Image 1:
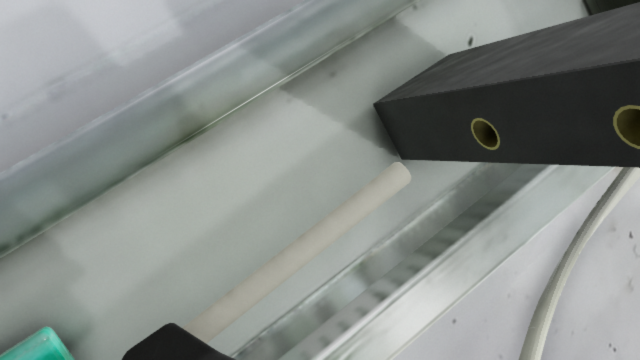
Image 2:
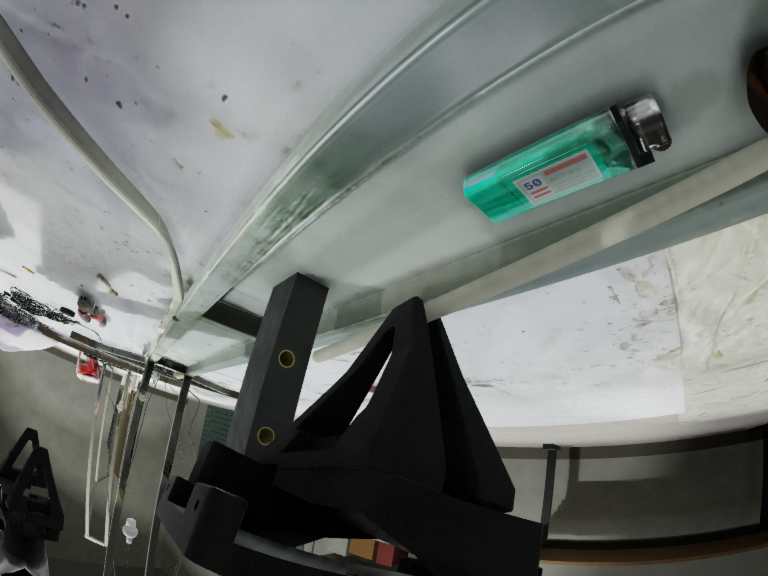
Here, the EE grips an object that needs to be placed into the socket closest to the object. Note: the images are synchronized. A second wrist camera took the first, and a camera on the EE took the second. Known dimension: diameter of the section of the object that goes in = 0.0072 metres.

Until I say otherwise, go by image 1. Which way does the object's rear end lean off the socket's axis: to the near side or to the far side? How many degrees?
5° to the far side

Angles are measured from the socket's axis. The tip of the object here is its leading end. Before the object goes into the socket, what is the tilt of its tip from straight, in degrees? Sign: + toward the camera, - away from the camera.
+5°

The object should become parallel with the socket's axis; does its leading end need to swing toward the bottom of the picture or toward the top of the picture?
down

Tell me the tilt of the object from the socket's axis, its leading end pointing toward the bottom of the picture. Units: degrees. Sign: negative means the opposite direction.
-2

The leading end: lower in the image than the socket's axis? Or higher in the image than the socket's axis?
higher

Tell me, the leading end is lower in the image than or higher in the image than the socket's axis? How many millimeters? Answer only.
5 mm higher
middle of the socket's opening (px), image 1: [485, 134]
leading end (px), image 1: [403, 170]
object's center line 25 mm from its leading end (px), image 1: [336, 223]
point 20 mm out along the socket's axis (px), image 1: [437, 168]
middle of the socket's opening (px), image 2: [286, 358]
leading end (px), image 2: [317, 356]
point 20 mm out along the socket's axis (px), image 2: [301, 356]
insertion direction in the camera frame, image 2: [-0.64, 0.24, 0.73]
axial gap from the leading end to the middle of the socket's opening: 30 mm
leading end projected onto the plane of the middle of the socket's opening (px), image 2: [294, 360]
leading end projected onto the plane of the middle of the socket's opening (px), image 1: [476, 118]

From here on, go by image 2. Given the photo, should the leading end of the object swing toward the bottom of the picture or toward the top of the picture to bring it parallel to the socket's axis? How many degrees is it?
6° up

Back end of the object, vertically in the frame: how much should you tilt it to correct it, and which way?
6°, down
